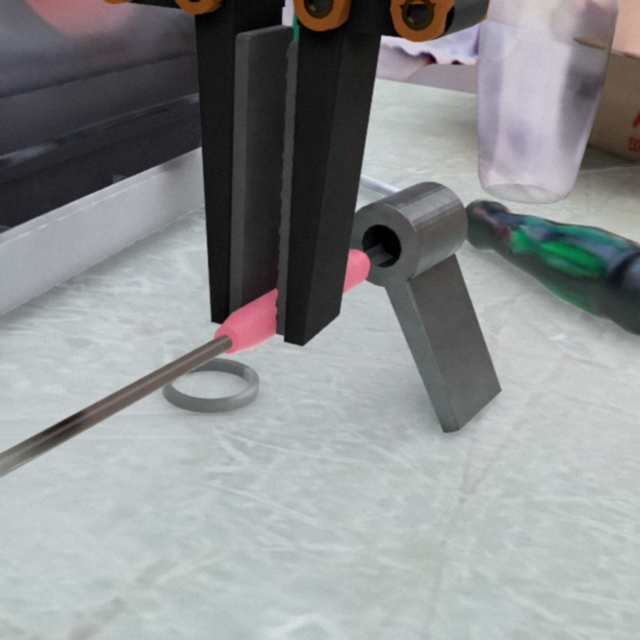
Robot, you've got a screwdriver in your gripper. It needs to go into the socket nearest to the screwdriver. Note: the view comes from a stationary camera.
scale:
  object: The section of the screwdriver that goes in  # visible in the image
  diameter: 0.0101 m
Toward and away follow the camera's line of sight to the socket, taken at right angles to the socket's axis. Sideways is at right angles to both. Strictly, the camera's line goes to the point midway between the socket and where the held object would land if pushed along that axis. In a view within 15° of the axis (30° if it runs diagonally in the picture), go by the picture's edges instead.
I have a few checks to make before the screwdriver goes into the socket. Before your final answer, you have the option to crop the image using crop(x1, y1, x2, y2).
crop(330, 200, 430, 300)
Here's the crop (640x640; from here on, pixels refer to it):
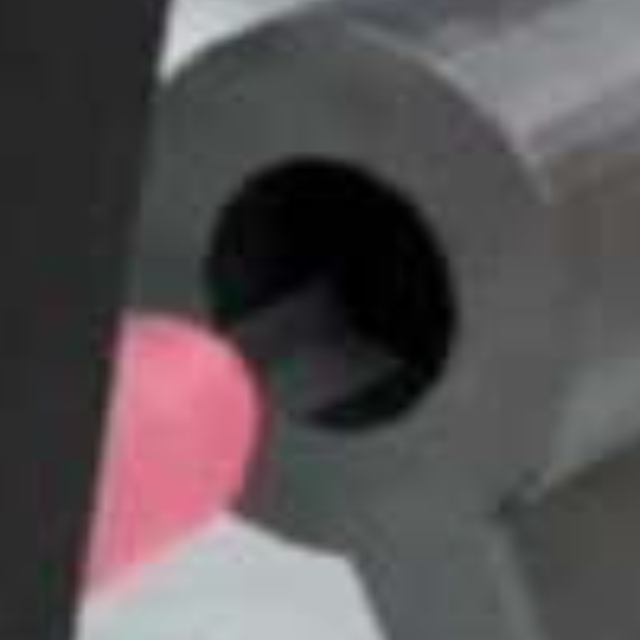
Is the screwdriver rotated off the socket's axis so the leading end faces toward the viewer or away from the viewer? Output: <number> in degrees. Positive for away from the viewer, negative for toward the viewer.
7
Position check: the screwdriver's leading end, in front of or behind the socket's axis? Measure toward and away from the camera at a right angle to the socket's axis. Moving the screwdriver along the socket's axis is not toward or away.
Behind
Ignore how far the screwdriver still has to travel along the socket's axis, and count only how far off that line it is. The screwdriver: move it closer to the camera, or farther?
Closer
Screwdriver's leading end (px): (183, 403)
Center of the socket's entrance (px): (328, 295)
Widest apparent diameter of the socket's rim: 287 px
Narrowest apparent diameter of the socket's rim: 237 px
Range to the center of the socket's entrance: 27.2 cm
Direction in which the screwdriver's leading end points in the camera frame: [0.44, -0.27, 0.86]
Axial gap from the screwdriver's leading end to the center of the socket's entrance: 12 mm
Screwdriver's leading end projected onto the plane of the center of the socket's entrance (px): (322, 331)
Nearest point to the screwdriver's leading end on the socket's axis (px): (189, 365)
